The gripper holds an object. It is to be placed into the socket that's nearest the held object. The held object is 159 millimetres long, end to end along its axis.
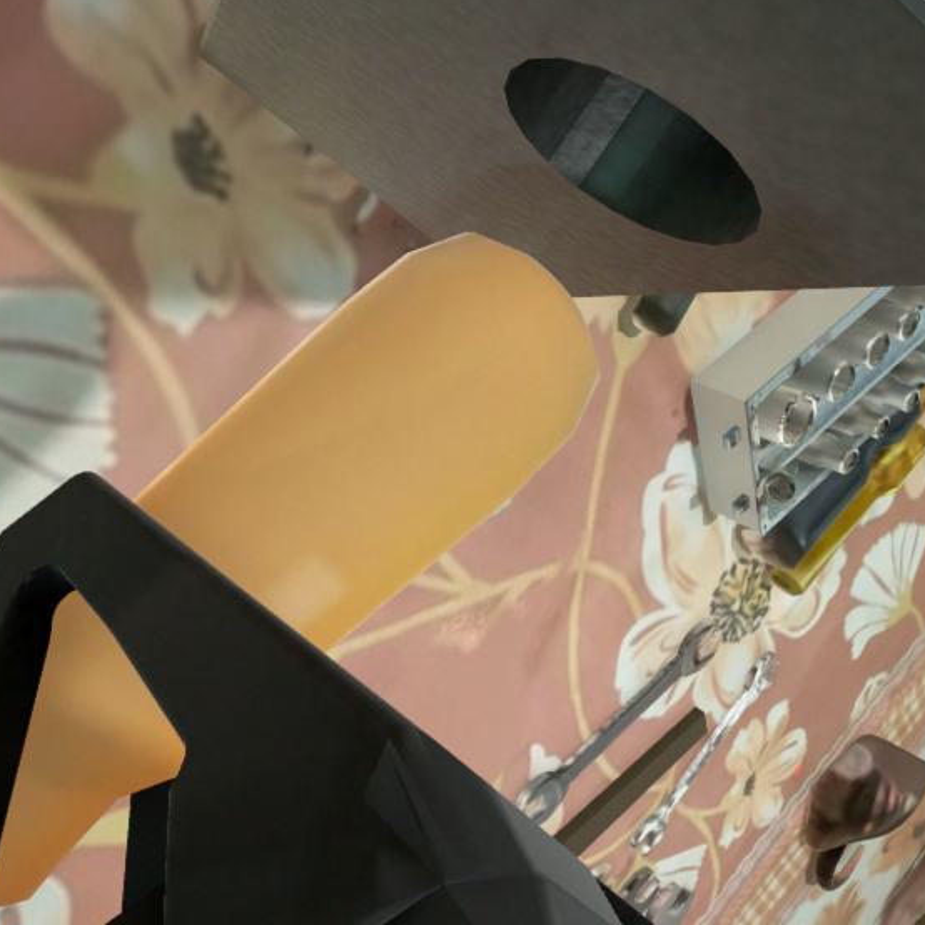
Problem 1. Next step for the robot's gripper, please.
Swing the object's back end 13 degrees right, pivoting on its leading end. Move the object 3 mm away from the camera. Then slide it straight in.
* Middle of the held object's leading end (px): (547, 290)
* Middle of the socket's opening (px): (626, 157)
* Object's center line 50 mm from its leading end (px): (228, 581)
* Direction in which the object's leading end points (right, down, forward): [0.74, -0.67, -0.01]
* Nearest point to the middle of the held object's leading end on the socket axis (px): (535, 290)
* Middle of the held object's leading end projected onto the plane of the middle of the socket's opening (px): (641, 154)
